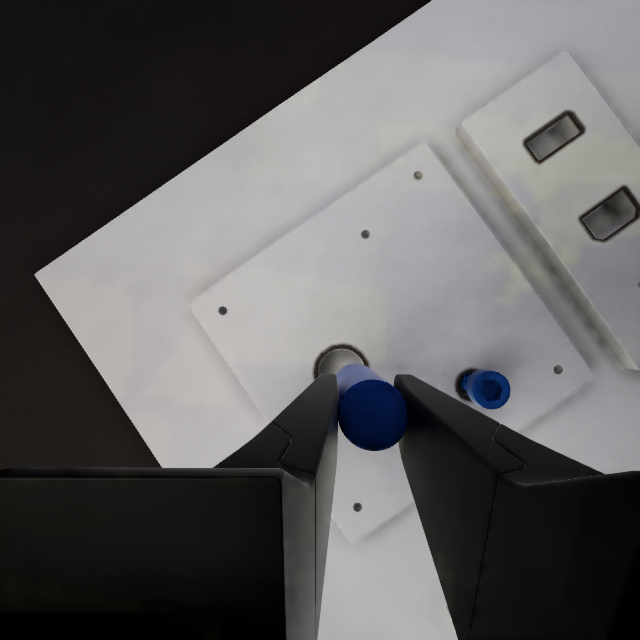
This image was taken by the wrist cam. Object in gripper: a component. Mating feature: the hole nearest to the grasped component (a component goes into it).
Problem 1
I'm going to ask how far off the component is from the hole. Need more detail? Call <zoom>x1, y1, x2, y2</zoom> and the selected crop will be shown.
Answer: <zoom>320, 320, 430, 430</zoom>
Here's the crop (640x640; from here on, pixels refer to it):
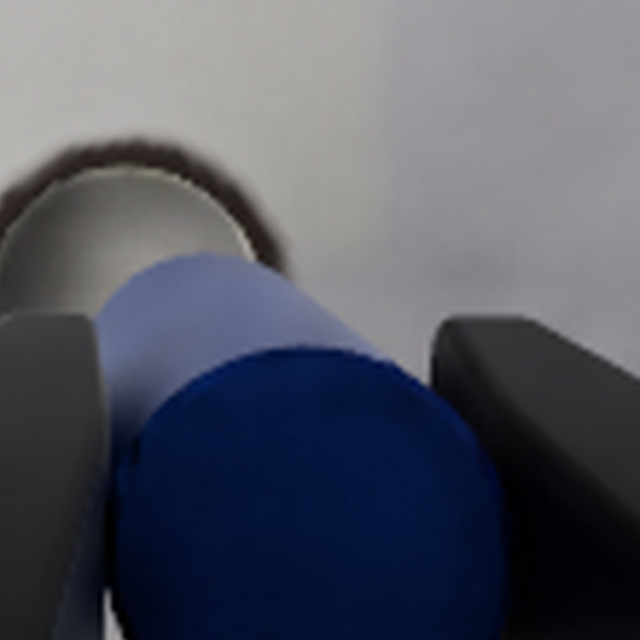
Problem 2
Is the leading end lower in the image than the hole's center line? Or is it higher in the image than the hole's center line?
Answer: lower
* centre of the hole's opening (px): [125, 305]
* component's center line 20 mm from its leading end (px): [242, 440]
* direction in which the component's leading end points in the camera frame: [0.01, 0.04, 1.00]
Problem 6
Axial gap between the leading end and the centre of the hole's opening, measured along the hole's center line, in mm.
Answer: Unclear from nearly end-on: roughly 12 to 28 mm. A look from the side would settle it.
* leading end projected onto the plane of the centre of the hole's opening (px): [194, 356]
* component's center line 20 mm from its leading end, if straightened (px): [238, 443]
